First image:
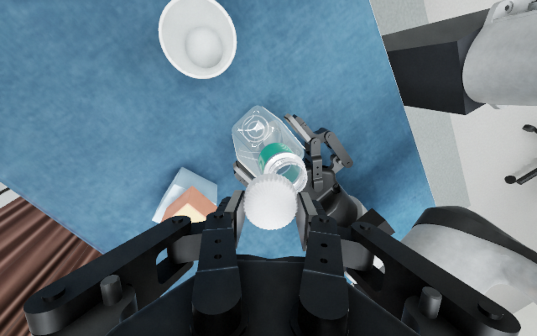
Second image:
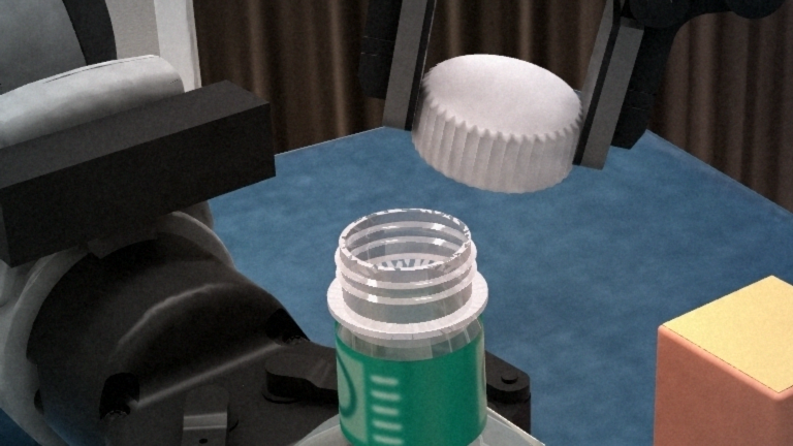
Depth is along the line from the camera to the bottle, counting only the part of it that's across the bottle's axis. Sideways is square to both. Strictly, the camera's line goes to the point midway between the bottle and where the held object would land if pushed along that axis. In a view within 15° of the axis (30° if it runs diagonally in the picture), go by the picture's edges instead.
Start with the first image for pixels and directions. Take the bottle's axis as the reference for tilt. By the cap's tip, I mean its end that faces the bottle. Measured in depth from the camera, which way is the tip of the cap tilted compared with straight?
Away from the camera
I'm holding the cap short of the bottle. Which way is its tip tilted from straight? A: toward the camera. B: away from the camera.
B
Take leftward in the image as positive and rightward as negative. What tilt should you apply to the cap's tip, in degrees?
8°
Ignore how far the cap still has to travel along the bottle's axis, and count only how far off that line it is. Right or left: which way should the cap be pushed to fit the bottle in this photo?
It should be pushed to the right.
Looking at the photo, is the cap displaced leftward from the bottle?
Yes
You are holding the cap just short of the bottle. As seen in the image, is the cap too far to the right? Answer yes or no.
No
